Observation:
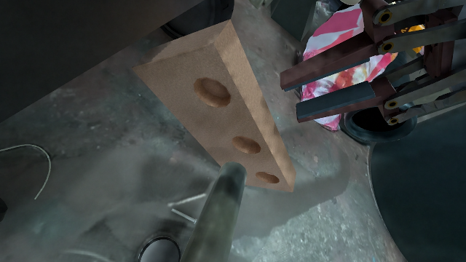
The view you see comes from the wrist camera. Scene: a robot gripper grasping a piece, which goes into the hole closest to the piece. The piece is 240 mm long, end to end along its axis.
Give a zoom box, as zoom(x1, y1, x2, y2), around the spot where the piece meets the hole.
zoom(150, 90, 310, 250)
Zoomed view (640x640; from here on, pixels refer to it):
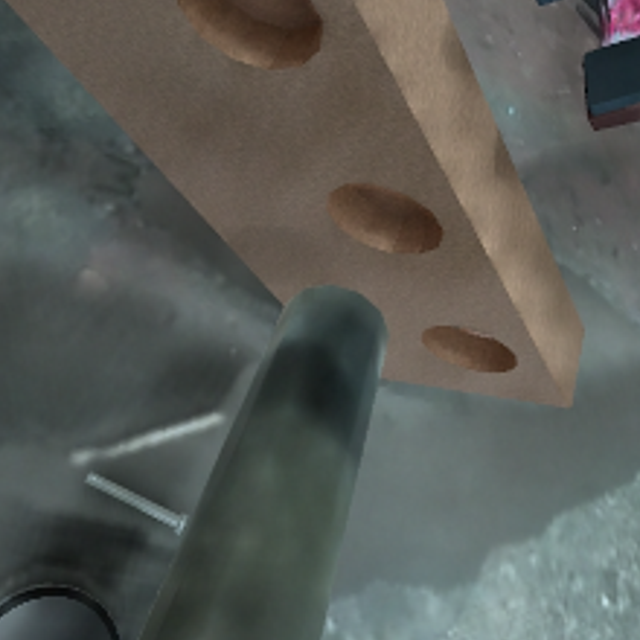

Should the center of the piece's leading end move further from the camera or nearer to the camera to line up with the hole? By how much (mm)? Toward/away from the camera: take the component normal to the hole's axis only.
1.6 mm nearer

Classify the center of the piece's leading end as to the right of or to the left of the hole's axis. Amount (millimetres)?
2.3 mm left

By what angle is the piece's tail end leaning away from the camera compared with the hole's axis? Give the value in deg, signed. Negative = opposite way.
-27

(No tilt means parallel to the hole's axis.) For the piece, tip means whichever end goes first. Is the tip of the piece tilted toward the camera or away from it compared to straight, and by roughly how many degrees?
Away from the camera, 27°

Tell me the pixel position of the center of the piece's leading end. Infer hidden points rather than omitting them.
x=336, y=324

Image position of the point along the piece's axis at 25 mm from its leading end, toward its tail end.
x=311, y=395

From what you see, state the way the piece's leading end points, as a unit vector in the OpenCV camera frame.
[0.24, -0.46, 0.85]

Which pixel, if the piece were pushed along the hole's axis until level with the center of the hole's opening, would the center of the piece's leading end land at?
x=374, y=220

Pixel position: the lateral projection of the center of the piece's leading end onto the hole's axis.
x=346, y=326

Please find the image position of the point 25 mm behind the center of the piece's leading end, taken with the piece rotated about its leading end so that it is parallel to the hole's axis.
x=302, y=419
